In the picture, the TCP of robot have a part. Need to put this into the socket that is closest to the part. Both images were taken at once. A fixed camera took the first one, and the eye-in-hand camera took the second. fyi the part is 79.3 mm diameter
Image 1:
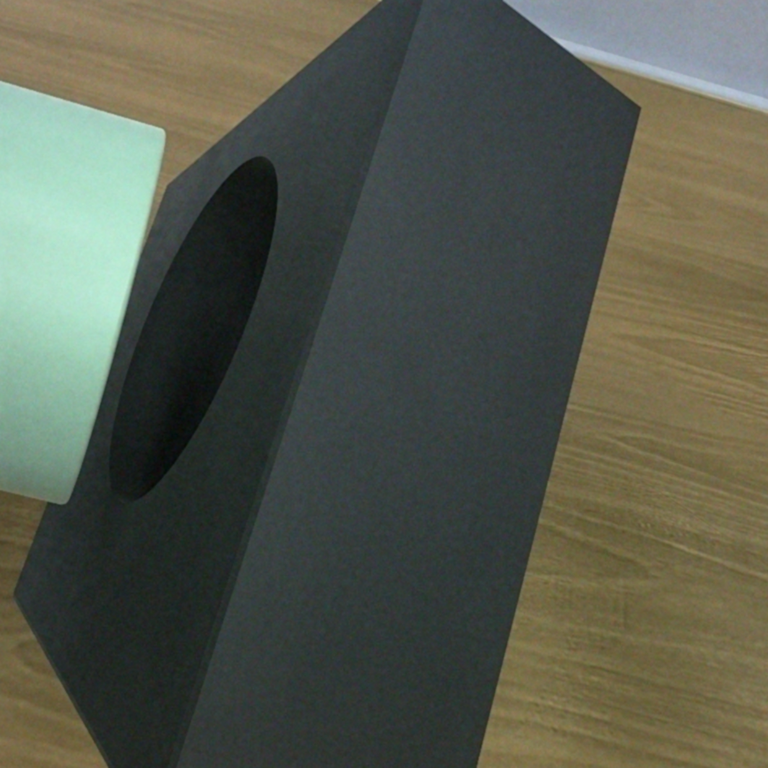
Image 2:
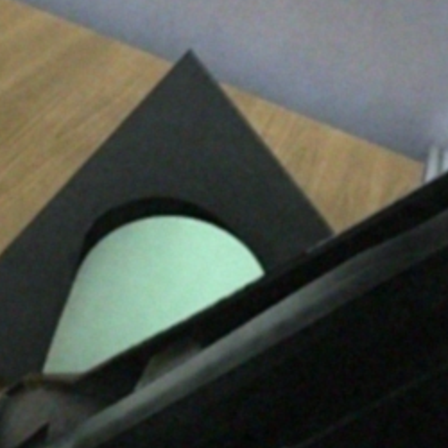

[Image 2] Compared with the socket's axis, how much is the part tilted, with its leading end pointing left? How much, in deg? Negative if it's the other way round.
0

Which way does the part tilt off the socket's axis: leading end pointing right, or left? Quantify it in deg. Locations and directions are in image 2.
0°

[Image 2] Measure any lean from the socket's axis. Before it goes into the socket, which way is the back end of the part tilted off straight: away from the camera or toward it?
The back end is tilted 10° away from the camera.
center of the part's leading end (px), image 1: (114, 316)
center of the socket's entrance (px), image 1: (184, 324)
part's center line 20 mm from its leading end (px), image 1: (11, 288)
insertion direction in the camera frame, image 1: [0.81, 0.34, 0.47]
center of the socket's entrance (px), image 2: (156, 294)
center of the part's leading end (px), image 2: (169, 310)
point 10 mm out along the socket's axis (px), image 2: (154, 303)
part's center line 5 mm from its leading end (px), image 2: (168, 316)
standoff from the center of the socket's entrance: 15 mm
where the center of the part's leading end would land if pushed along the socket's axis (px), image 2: (171, 296)
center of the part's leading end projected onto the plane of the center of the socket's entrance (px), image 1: (183, 343)
